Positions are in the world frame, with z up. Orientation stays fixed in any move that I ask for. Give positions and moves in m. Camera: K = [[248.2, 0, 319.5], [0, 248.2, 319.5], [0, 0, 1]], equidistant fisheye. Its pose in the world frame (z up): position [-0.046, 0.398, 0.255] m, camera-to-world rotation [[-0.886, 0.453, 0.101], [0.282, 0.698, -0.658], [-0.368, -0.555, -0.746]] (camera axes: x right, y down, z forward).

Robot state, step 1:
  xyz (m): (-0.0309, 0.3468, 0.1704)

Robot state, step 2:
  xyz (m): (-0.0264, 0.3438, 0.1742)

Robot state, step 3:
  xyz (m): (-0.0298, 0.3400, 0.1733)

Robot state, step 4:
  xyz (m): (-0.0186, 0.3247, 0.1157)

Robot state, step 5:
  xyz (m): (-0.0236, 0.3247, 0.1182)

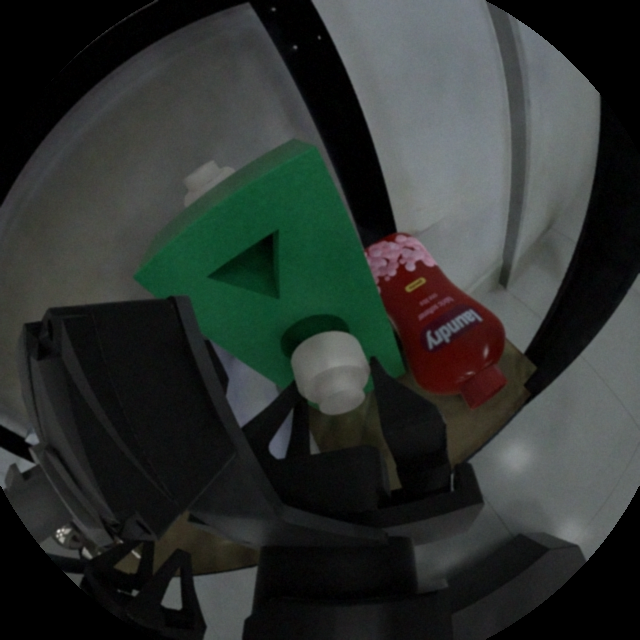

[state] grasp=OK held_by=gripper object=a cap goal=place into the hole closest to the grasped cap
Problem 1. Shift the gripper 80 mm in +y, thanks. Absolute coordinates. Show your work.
Now at (-0.0236, 0.3247, 0.1182)
Move by (0.0000, 0.0800, 0.0000)
x: -0.0236 + 0.0000 = -0.0236
y: 0.3247 + 0.0800 = 0.4047
z: 0.1182 + 0.0000 = 0.1182
Answer: (-0.0236, 0.4047, 0.1182)
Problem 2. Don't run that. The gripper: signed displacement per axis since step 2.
(0.0028, -0.0191, -0.0560)
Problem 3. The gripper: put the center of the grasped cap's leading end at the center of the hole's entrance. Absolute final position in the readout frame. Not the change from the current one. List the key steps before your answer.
Now at (-0.0236, 0.3247, 0.1182)
Move by (0.0019, -0.0119, 0.0054)
x: -0.0236 + 0.0019 = -0.0217
y: 0.3247 - 0.0119 = 0.3128
z: 0.1182 + 0.0054 = 0.1236
Answer: (-0.0217, 0.3128, 0.1236)
